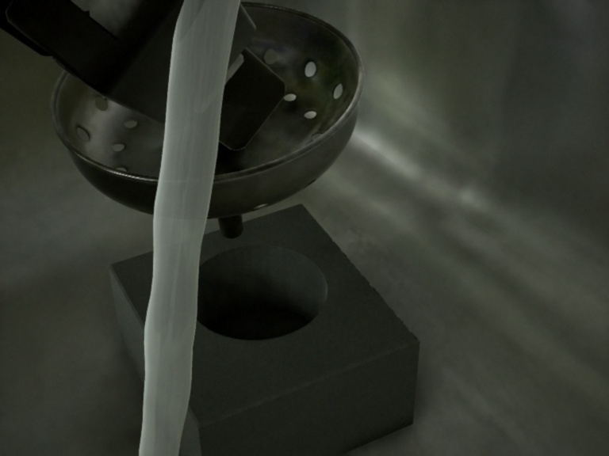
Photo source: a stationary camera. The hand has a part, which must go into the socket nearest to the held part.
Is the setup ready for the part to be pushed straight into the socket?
No. Swing the part's back end 3.9° to the right and 3.5° further from the camera, pivoting on its lower end. Move the part 5.9 mm to the right and 4.8 mm nearer to the camera. Then guide it straight in.
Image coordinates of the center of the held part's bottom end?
(232, 232)
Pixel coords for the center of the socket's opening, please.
(256, 289)
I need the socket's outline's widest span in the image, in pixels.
142
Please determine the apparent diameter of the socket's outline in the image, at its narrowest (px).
94
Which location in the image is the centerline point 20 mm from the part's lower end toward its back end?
(223, 178)
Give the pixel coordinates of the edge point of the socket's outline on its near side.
(260, 340)
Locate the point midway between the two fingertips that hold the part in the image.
(233, 98)
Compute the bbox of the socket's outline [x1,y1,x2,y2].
[186, 244, 327, 340]
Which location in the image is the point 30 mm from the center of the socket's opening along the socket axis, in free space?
(252, 209)
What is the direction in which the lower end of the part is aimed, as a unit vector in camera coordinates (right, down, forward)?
[0.07, 0.74, 0.67]
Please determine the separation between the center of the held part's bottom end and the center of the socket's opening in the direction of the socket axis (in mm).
18.2
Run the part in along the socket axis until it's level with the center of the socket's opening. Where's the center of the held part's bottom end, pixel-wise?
(236, 280)
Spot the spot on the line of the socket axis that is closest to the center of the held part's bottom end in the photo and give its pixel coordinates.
(254, 242)
